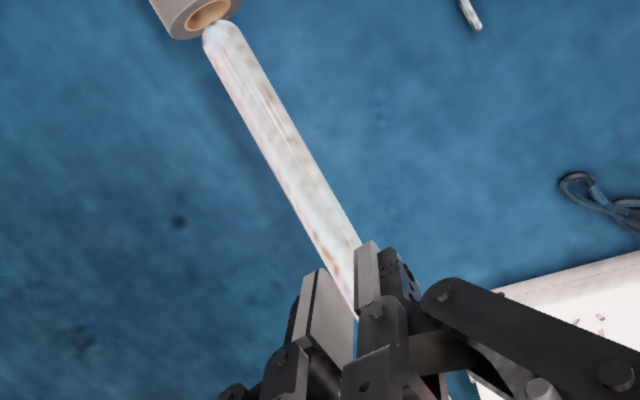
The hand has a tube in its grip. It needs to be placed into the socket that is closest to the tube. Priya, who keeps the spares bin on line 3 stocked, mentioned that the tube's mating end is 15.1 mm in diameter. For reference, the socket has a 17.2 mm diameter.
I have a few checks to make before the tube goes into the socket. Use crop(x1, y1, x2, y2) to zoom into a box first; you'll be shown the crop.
crop(150, 0, 320, 170)
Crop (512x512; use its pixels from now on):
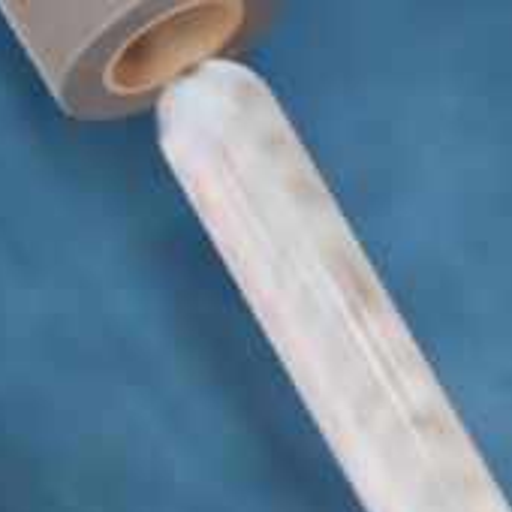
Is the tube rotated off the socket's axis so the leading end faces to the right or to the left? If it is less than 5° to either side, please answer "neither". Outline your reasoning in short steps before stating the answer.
Leading end at (189, 72)
50 mm back along its center line: (389, 423)
If it were straight, that would be at (400, 422)
The difference has a component of 10.7 px to the left
At about 8.22 px/mm, that's 10.7 / 8.22 = 1.3 mm
Its tail end leans asin(1.3 / 50) = 1° that way, so its leading end points to the right
So: neither
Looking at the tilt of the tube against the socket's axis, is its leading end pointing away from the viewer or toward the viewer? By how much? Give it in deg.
away, 4°
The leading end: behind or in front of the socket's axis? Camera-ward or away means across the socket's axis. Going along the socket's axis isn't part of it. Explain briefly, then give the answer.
Leading end at (189, 72), socket at (173, 46)
Gap along the axis ≈ 4.8 mm
Pushed straight in, it lands at (168, 38)
Its miss has a component of 8.9 px toward the viewer
Scale that way ≈ 3.23 px/mm
Offset = 8.9 / 3.23 = 2.8 mm
So: in front
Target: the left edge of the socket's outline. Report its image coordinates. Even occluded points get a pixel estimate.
(114, 82)
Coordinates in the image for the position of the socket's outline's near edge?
(158, 21)
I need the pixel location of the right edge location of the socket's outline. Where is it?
(233, 10)
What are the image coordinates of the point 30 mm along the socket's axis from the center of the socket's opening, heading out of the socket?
(299, 253)
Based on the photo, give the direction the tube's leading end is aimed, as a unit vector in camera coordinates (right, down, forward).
[-0.49, -0.87, 0.06]
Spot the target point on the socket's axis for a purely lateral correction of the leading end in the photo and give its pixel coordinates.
(193, 79)
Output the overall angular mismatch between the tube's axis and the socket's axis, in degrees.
5°
